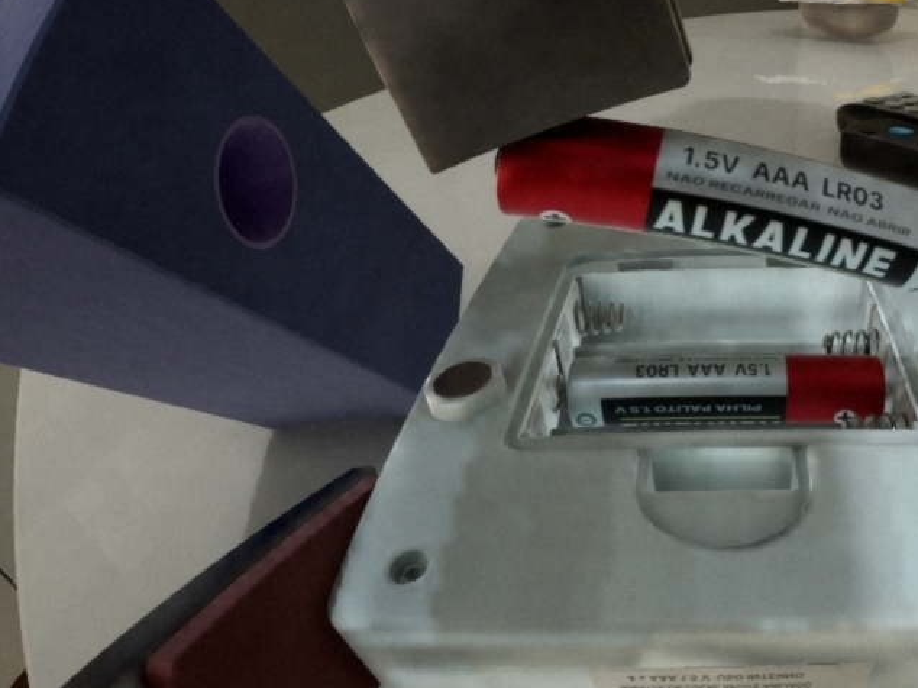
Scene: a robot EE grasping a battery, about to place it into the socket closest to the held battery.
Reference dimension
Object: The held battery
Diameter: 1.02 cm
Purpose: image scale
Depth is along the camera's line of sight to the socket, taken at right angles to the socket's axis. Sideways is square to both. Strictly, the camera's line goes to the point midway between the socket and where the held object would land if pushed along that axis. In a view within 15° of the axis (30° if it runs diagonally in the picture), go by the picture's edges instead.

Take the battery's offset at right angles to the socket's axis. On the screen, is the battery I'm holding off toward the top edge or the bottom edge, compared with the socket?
bottom

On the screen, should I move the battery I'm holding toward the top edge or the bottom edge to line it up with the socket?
top

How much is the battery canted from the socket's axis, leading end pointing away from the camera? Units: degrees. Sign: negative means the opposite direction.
-3

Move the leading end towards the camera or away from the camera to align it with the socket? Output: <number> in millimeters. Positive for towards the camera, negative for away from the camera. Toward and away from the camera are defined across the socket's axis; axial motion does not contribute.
-8

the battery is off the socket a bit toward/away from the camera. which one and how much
toward, 8 mm
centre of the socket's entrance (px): (258, 181)
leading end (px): (498, 160)
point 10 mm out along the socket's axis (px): (326, 161)

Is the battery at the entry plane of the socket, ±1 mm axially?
no
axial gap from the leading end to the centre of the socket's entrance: 33 mm
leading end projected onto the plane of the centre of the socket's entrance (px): (224, 223)
